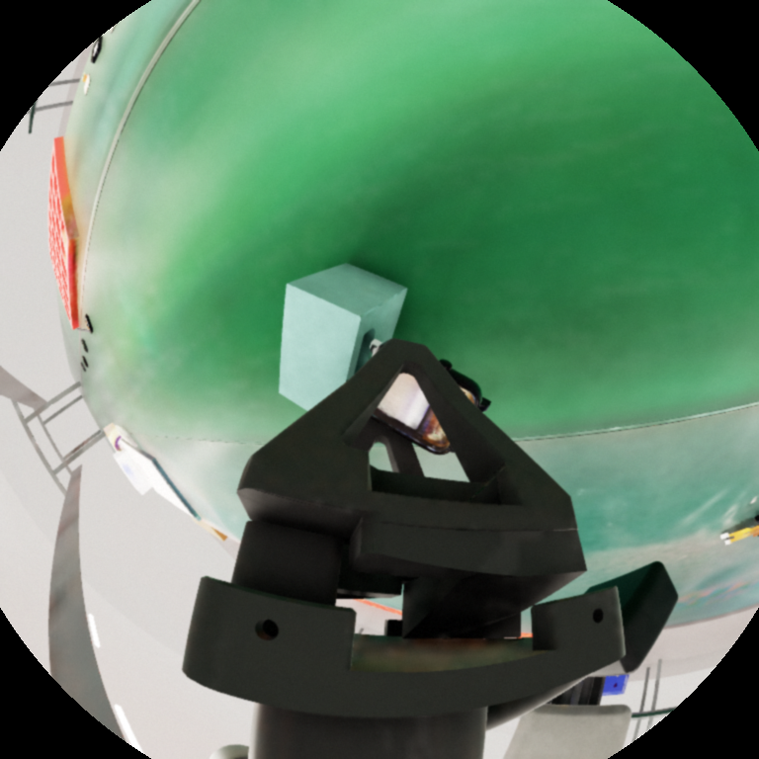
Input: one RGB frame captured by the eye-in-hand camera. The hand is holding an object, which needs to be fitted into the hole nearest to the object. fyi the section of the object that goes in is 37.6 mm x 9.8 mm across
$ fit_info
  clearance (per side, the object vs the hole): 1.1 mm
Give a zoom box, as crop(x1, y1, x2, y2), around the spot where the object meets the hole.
crop(300, 270, 470, 440)
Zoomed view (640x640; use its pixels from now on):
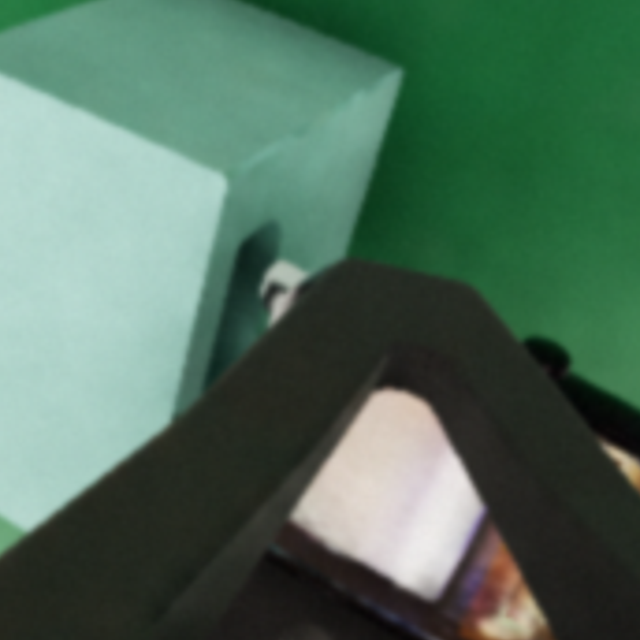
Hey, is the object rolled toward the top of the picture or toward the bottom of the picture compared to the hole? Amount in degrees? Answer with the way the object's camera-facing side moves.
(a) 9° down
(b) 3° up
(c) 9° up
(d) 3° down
b
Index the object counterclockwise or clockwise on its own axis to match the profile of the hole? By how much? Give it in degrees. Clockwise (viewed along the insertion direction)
3° counterclockwise
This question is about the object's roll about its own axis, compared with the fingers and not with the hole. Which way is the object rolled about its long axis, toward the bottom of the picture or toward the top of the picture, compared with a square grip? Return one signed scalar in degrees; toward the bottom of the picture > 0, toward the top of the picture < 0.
-9
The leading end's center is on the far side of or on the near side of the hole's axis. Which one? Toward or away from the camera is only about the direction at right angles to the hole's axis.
Near side
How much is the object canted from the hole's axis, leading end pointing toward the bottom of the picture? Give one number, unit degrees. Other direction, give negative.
-1
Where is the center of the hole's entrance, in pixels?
(228, 366)
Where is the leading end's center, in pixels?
(236, 370)
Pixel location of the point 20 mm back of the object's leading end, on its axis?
(392, 456)
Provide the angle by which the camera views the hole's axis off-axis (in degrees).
73
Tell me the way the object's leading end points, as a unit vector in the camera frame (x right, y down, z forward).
[-0.85, -0.47, 0.23]
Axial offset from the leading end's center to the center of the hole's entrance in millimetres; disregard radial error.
2.6 mm
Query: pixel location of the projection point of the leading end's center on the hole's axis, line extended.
(247, 376)
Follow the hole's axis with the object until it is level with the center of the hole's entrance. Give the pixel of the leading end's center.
(216, 360)
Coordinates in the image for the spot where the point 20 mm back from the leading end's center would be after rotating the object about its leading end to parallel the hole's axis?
(394, 454)
